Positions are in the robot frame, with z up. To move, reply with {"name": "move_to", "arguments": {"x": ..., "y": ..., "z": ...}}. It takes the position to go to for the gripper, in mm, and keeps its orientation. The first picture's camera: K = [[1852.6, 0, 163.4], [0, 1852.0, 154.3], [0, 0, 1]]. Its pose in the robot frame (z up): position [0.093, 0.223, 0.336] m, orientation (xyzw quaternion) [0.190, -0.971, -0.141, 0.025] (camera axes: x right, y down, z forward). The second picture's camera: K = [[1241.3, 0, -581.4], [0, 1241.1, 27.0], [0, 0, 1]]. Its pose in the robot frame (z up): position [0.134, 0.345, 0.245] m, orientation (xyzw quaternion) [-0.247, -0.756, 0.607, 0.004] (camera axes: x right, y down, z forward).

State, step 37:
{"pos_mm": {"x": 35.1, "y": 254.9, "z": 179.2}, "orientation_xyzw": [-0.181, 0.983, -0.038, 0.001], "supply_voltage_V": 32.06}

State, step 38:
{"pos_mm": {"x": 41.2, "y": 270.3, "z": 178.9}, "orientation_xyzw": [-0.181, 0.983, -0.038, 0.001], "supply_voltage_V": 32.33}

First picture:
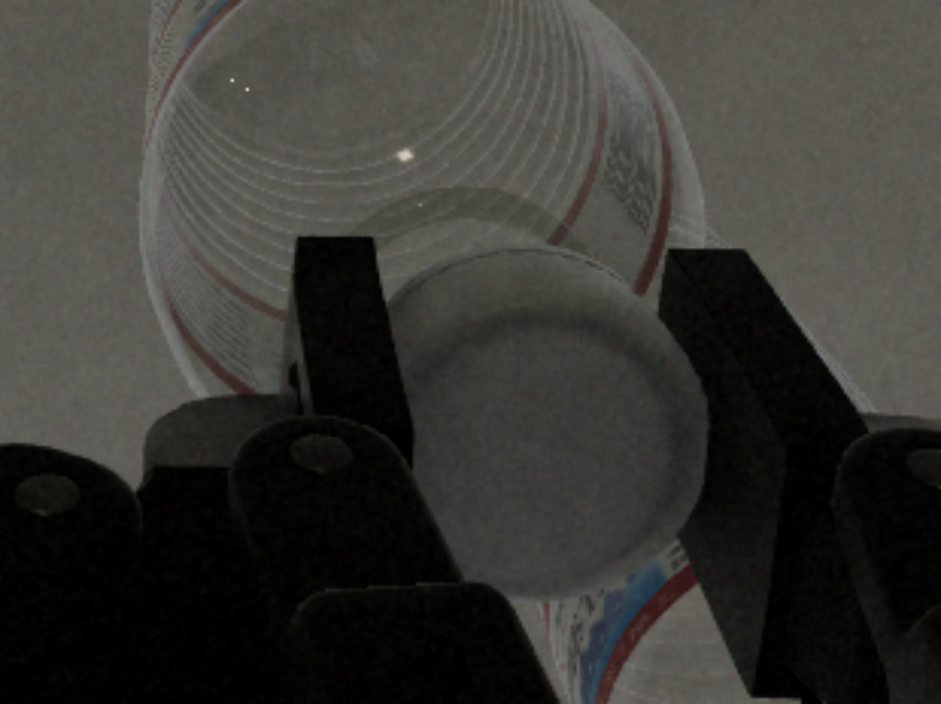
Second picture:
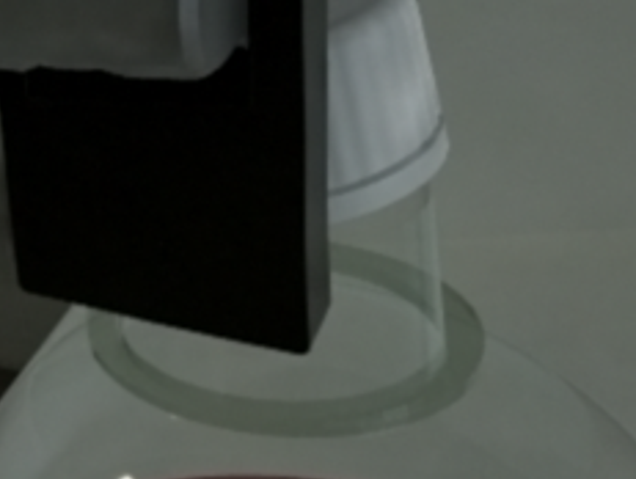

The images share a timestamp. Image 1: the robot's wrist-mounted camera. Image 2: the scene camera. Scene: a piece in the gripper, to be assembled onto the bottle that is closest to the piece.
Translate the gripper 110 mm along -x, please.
{"name": "move_to", "arguments": {"x": -68.8, "y": 270.3, "z": 178.9}}
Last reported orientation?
[-0.181, 0.983, -0.038, 0.001]
